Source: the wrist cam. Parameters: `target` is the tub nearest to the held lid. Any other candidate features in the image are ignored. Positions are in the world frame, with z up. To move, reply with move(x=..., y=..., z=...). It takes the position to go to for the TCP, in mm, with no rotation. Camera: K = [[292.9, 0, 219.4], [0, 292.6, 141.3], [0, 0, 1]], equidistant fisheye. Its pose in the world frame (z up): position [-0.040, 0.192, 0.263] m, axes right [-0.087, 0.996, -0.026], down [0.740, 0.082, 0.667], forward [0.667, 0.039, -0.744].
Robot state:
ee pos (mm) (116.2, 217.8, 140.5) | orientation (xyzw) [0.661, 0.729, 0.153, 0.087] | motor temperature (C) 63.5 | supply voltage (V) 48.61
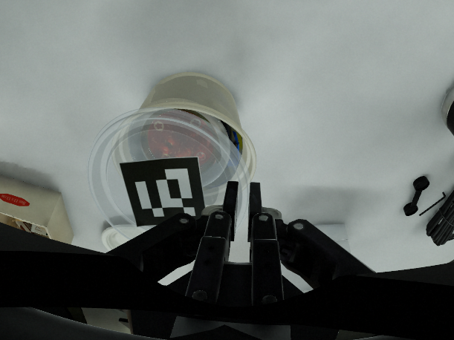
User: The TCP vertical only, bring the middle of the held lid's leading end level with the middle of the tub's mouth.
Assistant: move(x=116.2, y=217.8, z=116.8)
